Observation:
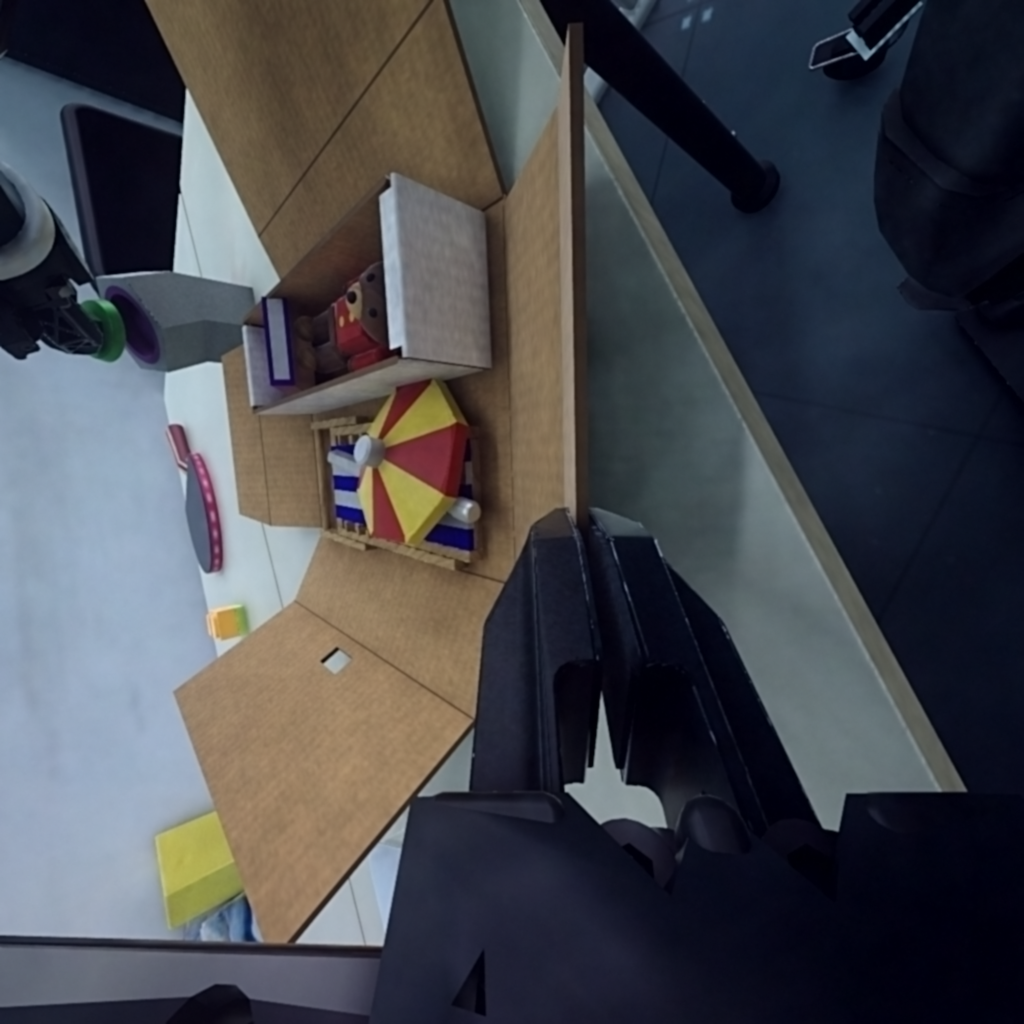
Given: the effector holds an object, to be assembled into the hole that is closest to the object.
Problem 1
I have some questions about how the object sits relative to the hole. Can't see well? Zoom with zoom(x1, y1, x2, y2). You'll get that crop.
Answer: zoom(40, 240, 180, 380)
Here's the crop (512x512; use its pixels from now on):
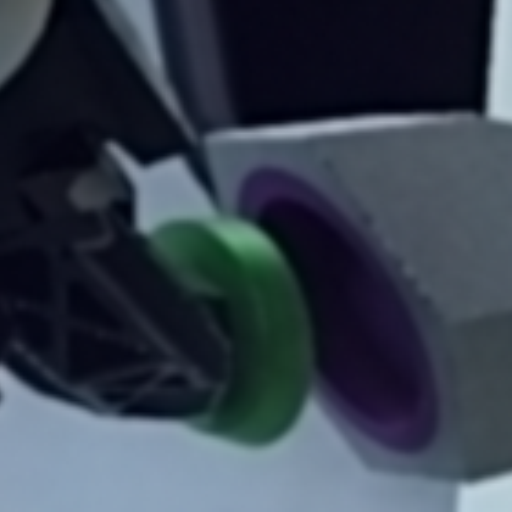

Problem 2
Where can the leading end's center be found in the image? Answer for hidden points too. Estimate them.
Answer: [239, 334]

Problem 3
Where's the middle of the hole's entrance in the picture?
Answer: [338, 316]

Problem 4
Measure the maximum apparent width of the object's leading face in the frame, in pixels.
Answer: 235 px

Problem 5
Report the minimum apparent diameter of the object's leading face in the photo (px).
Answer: 146 px

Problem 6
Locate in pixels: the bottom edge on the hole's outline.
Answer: [398, 427]

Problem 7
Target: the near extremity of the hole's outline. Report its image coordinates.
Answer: [392, 306]

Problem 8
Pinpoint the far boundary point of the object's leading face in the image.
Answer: [167, 340]

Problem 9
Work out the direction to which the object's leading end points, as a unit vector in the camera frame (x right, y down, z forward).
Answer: [0.31, -0.20, 0.93]

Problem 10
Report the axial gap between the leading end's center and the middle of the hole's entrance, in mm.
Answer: 16.7 mm

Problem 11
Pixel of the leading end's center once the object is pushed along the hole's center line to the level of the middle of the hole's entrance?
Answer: [332, 317]

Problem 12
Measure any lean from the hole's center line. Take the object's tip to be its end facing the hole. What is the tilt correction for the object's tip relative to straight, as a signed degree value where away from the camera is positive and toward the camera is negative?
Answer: -11°

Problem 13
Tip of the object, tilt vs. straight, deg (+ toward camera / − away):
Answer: -11°

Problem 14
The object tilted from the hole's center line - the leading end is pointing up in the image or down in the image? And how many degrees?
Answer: down, 19°

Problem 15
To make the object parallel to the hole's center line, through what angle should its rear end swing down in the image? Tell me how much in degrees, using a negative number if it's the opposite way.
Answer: 19

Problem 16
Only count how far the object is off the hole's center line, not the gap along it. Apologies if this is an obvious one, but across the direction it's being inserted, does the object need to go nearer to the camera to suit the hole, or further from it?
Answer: nearer

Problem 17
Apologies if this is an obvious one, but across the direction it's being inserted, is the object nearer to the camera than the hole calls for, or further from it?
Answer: further

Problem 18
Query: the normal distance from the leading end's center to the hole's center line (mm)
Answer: 2.5 mm
